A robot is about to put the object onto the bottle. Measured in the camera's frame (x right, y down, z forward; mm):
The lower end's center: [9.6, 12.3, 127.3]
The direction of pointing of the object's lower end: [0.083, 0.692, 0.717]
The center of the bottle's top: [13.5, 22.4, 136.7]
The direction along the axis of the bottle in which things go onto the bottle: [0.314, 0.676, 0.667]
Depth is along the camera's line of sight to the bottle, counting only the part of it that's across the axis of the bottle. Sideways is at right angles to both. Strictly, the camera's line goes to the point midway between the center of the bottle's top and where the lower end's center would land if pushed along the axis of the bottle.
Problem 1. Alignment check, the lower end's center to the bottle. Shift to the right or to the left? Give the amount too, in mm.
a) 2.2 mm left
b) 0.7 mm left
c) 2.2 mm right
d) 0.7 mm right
b
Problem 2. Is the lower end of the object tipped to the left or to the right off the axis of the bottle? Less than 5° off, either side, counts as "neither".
Left
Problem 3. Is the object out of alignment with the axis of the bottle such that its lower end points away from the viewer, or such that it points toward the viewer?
Away
